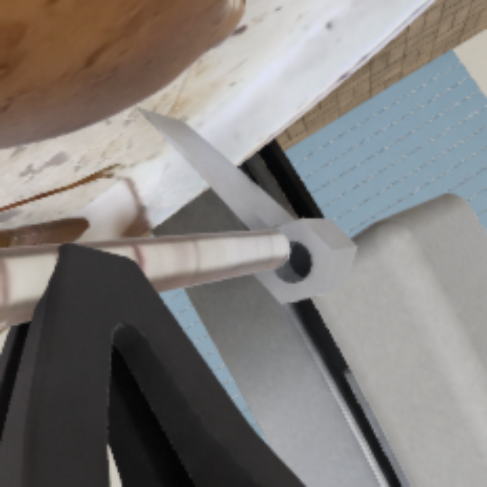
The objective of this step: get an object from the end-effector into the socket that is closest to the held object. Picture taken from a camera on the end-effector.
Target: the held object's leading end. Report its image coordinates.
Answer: [275, 248]

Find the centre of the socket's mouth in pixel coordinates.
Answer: [291, 262]

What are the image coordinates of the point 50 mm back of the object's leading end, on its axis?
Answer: [117, 270]

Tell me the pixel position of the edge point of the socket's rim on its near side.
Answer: [312, 258]

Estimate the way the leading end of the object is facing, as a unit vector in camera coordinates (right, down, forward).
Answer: [0.69, -0.13, 0.71]

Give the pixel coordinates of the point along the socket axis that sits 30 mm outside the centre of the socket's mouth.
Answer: [245, 271]

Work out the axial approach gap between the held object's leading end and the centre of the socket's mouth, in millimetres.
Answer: 5 mm

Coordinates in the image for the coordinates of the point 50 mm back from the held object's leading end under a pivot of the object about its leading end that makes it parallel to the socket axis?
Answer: [173, 261]

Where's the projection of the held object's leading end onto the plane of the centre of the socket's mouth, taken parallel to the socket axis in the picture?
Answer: [281, 247]

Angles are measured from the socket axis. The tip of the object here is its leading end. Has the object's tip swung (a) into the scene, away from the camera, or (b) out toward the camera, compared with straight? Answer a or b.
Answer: b

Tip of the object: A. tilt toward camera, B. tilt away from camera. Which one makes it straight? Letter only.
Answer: B

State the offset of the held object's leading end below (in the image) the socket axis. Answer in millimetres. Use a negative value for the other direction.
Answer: -4

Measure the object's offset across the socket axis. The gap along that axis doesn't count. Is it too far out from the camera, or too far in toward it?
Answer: Too far out from the camera, 2 mm.
